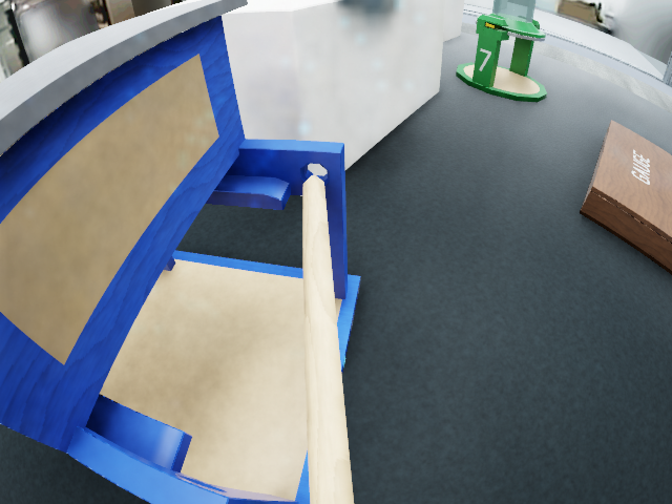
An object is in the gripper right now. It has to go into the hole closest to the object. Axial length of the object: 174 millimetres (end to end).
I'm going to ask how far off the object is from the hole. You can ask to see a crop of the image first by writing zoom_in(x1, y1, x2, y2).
zoom_in(240, 130, 350, 240)
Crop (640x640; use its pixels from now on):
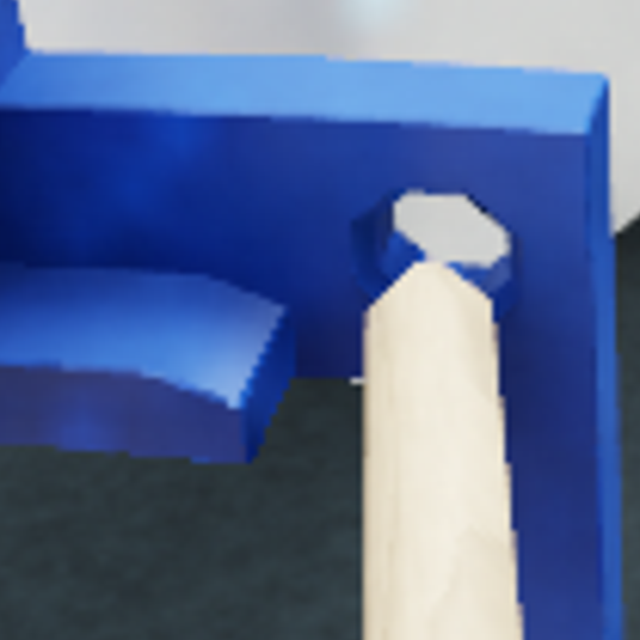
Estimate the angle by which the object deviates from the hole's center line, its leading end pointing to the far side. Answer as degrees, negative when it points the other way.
+11.1
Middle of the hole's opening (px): (436, 260)
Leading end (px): (428, 280)
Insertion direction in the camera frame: [0.19, -0.74, 0.64]
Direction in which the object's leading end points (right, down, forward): [-0.07, -0.68, 0.73]
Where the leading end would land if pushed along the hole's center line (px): (435, 263)
